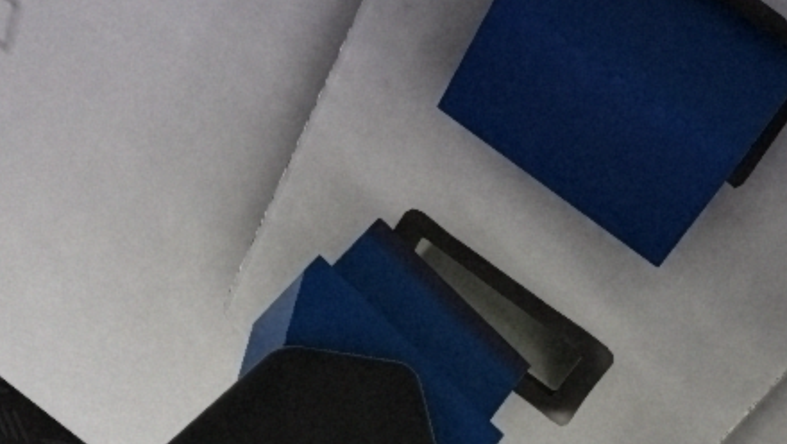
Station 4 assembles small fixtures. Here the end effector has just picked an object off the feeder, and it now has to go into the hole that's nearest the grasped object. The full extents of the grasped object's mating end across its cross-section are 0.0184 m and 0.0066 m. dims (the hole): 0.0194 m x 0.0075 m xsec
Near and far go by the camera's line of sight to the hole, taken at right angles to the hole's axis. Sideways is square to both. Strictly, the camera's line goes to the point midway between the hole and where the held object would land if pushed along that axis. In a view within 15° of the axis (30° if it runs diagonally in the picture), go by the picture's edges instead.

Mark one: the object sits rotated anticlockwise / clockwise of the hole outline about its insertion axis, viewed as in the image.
clockwise

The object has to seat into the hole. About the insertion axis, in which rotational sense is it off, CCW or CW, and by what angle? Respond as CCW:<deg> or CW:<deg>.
CW:12

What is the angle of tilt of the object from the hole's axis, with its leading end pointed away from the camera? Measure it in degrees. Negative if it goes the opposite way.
+1

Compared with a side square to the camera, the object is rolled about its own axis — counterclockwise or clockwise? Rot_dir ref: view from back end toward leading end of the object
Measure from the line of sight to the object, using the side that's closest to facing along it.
clockwise

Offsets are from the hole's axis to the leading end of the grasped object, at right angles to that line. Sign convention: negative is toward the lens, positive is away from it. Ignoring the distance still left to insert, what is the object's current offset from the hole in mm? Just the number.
-10.0

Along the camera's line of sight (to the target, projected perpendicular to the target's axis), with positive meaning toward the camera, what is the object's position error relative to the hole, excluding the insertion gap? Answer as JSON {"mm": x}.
{"mm": 10.0}

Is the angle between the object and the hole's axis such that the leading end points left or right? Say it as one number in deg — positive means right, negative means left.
0

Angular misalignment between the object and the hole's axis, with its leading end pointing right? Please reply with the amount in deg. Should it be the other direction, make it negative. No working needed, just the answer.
0
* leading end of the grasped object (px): [435, 308]
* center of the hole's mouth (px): [486, 317]
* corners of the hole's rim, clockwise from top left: [421, 234], [584, 354], [551, 398], [393, 281]
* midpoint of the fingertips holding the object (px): [308, 397]
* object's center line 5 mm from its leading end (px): [408, 340]
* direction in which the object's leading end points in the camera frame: [0.51, -0.55, 0.67]
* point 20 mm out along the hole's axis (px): [385, 439]
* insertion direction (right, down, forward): [0.52, -0.55, 0.66]
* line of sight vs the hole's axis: 45°
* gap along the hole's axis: 13.3 mm
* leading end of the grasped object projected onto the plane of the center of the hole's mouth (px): [503, 231]
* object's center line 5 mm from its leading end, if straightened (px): [408, 340]
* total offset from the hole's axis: 10.8 mm
